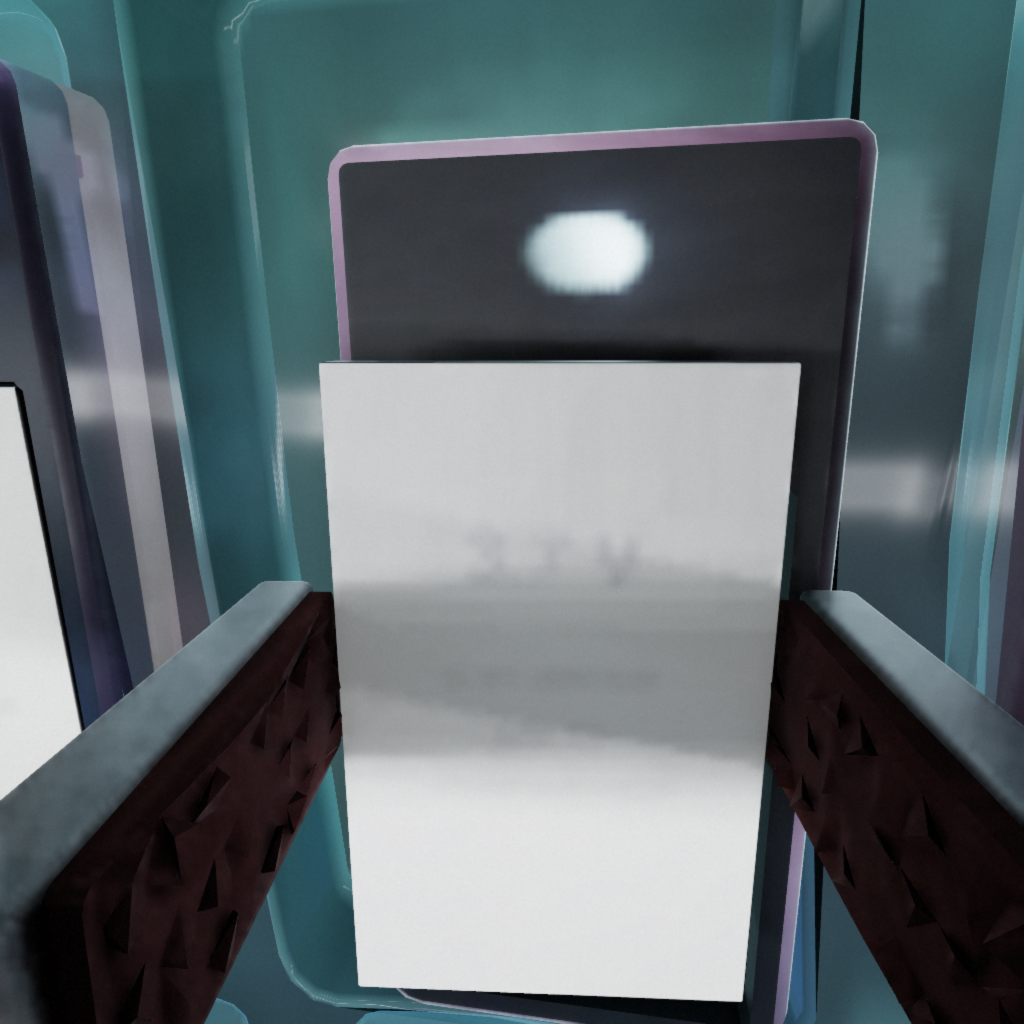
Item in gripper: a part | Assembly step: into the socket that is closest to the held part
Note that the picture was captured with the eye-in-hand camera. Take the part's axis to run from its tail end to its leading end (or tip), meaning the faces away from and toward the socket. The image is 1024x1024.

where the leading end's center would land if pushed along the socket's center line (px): (558, 662)
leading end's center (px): (551, 692)
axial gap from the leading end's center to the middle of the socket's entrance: 7 mm
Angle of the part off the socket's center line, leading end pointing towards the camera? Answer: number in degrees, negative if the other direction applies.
-1.7
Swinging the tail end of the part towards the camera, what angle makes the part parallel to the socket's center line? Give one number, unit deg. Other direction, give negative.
-1.7
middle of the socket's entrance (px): (578, 770)
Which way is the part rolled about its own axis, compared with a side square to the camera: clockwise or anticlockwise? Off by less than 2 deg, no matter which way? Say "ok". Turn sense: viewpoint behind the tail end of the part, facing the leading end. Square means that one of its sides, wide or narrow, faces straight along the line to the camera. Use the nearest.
ok
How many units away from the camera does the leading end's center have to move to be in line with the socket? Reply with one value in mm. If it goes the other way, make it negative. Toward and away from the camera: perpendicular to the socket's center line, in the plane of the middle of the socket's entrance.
13
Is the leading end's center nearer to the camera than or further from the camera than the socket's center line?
nearer
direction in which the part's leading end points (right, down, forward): [0.05, -0.24, 0.97]
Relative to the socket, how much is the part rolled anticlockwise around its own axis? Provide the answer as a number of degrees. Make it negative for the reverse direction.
-0.3
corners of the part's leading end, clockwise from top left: (332, 360), (785, 360), (732, 966), (367, 952)
